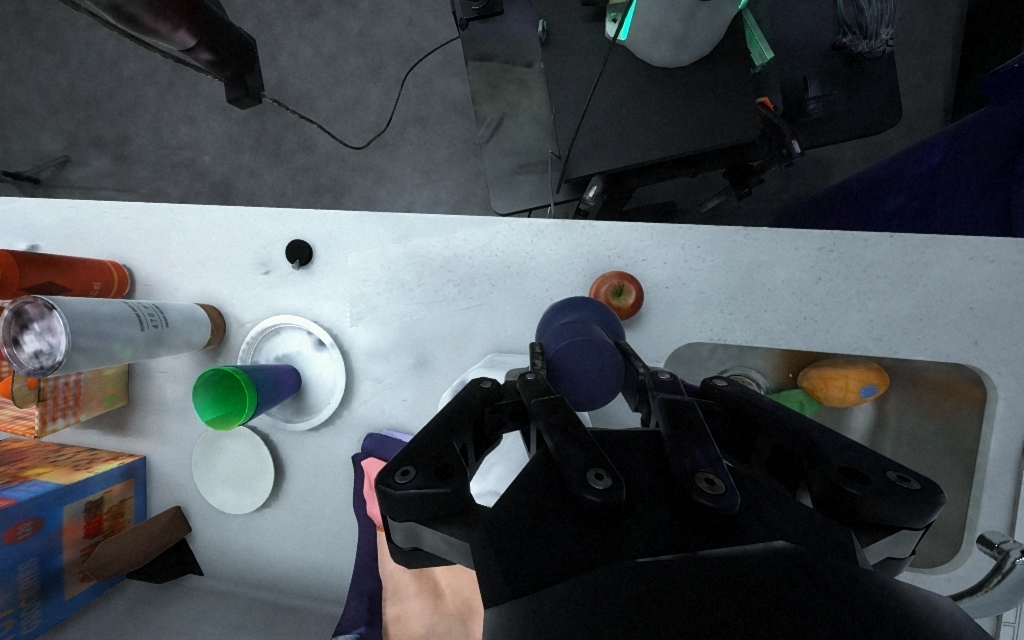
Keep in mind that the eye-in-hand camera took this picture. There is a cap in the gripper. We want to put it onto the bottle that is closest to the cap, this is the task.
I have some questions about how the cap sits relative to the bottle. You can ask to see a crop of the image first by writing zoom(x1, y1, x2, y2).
zoom(530, 250, 690, 410)
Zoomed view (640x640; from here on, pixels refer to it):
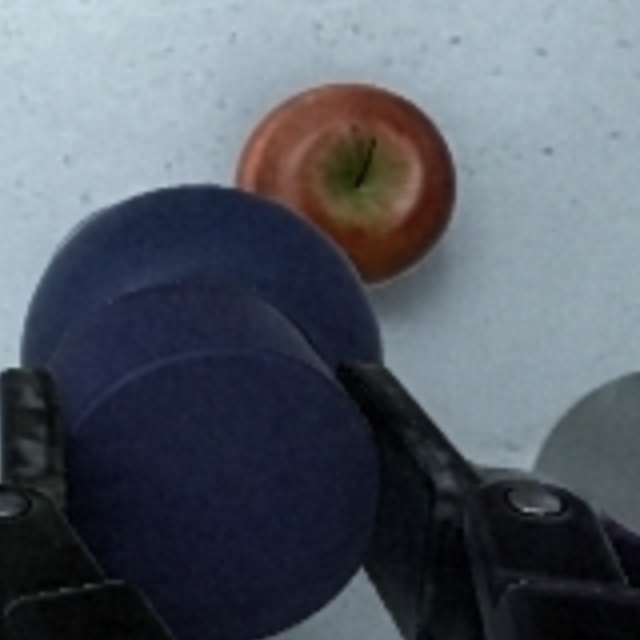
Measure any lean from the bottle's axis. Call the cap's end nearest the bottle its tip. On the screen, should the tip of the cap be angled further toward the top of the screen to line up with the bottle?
No
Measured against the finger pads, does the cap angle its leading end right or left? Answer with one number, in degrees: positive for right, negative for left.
-0.1
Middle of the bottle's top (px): (227, 395)
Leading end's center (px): (178, 416)
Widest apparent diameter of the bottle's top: 227 px
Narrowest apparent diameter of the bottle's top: 217 px
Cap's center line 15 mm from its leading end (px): (196, 462)
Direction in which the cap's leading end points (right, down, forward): [0.03, -0.30, 0.95]
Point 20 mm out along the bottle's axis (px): (244, 414)
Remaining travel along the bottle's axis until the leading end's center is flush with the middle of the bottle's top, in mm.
Can't tell exactly from nearly end-on: roughly 10 to 31 mm. A side view would settle it.
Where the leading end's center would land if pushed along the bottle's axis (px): (165, 393)
